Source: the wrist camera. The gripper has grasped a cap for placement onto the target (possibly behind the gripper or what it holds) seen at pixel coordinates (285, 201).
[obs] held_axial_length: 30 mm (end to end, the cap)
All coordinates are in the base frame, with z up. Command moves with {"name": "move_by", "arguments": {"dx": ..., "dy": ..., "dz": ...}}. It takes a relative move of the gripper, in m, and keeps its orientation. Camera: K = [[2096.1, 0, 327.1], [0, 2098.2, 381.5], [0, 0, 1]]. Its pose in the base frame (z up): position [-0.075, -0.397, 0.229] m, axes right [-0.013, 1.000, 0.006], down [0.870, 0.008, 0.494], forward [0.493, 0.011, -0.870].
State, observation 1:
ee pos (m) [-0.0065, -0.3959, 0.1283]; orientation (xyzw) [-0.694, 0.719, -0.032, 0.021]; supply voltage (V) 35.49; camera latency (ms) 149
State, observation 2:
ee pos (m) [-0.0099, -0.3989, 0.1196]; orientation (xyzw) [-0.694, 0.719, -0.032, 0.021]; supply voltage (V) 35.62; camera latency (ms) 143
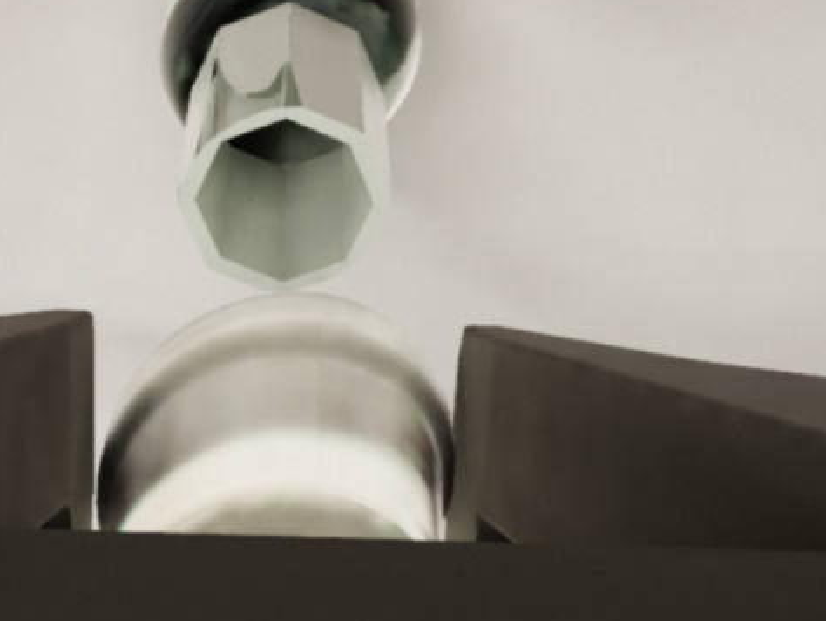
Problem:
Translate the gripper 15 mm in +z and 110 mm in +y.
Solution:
{"name": "move_by", "arguments": {"dx": 0.0000, "dy": 0.1100, "dz": 0.0150}}
